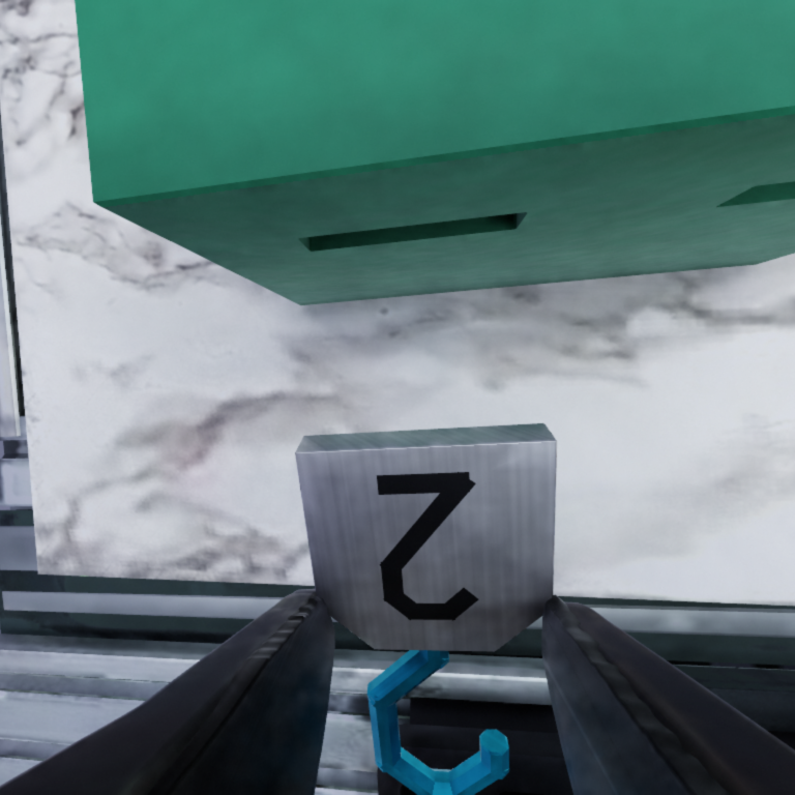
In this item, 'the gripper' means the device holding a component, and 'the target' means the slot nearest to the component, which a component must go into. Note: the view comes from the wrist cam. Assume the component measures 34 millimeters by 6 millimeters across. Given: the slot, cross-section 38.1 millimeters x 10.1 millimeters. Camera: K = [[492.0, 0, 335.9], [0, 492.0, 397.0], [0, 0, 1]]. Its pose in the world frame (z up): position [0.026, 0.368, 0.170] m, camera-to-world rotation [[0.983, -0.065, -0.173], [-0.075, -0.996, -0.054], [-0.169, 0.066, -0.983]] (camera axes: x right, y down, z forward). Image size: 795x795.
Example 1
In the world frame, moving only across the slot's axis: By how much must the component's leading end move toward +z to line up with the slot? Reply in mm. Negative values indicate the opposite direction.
-22.2

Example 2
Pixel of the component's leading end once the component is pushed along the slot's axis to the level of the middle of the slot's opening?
(405, 189)

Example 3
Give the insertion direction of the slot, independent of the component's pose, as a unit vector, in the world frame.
[0.01, 1.00, 0.00]

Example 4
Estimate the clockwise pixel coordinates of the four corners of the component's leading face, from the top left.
(302, 435), (545, 422), (557, 439), (294, 451)

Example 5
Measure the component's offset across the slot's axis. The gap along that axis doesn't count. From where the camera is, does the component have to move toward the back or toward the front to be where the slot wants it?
back

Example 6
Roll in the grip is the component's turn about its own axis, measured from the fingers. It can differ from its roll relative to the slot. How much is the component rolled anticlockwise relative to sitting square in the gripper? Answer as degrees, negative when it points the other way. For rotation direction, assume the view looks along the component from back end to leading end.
-2

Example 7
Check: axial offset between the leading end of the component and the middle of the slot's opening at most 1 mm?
no

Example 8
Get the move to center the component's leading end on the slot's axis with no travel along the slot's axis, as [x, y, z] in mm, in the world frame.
[-0.1, 0.0, -22.2]

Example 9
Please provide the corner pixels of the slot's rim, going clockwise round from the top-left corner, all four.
(297, 238), (528, 211), (516, 229), (310, 251)

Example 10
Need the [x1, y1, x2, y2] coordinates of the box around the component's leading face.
[294, 422, 557, 451]

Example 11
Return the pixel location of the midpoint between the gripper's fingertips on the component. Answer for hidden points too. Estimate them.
(428, 576)

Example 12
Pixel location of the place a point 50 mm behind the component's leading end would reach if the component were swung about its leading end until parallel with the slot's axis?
(439, 786)

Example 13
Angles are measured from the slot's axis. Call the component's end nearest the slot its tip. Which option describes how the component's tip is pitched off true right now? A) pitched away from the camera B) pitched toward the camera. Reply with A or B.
B

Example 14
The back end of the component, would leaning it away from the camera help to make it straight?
No

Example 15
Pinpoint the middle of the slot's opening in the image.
(408, 233)

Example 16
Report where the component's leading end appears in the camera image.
(419, 437)

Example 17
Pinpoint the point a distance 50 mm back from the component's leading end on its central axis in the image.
(437, 713)
